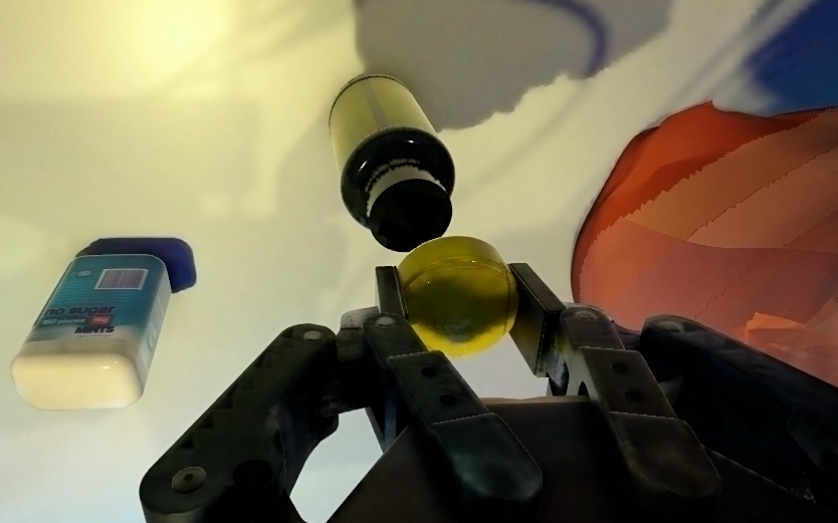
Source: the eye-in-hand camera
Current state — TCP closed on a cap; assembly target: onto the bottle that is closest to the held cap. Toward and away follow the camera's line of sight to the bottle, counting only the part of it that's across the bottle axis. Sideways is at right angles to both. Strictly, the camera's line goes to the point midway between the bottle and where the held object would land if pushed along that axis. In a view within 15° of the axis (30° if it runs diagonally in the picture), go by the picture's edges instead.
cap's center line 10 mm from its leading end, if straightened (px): [456, 302]
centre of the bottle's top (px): [410, 217]
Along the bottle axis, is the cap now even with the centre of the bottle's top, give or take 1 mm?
no
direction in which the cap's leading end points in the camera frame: [-0.03, -0.64, 0.77]
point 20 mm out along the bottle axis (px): [421, 246]
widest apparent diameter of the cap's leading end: 118 px
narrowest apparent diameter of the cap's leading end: 87 px
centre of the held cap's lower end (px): [449, 283]
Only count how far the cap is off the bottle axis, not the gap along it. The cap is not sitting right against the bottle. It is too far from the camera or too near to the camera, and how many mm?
Too far from the camera, by 10 mm.
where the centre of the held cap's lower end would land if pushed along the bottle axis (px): [427, 232]
